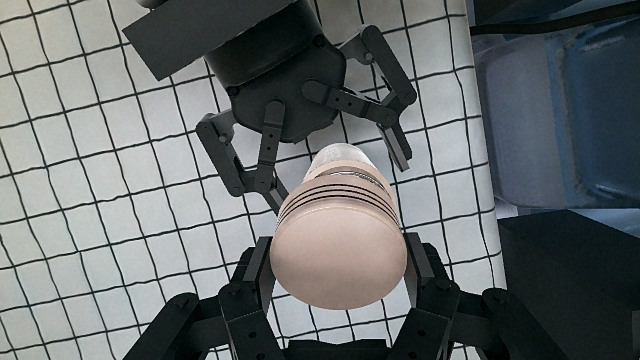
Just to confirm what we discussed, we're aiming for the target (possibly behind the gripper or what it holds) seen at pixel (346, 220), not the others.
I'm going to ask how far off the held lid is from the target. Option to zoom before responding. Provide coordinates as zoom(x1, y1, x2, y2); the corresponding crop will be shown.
zoom(250, 100, 480, 330)
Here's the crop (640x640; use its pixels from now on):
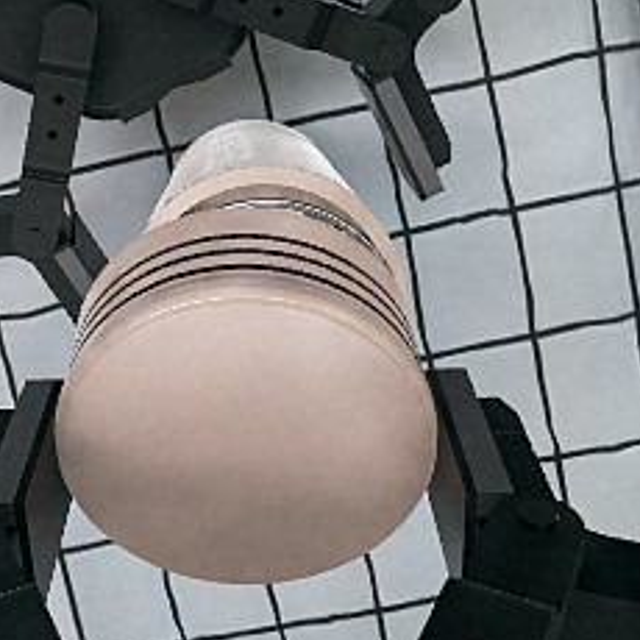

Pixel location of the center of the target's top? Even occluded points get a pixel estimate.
(267,334)

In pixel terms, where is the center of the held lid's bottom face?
(244,355)

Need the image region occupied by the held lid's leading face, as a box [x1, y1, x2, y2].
[76, 207, 415, 481]

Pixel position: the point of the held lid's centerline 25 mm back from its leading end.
(244,446)

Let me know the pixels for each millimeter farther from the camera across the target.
4.9

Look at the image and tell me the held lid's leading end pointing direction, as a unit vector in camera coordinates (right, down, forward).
[0.04, -0.49, 0.87]

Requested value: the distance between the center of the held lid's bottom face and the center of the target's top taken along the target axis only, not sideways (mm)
13 mm

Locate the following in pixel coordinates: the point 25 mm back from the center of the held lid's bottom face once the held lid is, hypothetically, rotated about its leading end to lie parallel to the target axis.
(245,401)

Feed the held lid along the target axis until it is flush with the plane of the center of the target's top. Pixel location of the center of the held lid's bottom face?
(244,336)

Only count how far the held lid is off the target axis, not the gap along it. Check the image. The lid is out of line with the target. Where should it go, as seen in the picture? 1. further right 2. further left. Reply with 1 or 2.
1

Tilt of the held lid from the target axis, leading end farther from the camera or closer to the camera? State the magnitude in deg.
closer, 19°

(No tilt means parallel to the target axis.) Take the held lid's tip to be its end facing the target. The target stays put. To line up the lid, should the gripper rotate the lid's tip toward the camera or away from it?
Rotate the tip 19° away from the camera.

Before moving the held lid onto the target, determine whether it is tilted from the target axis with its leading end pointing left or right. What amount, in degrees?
right, 2°
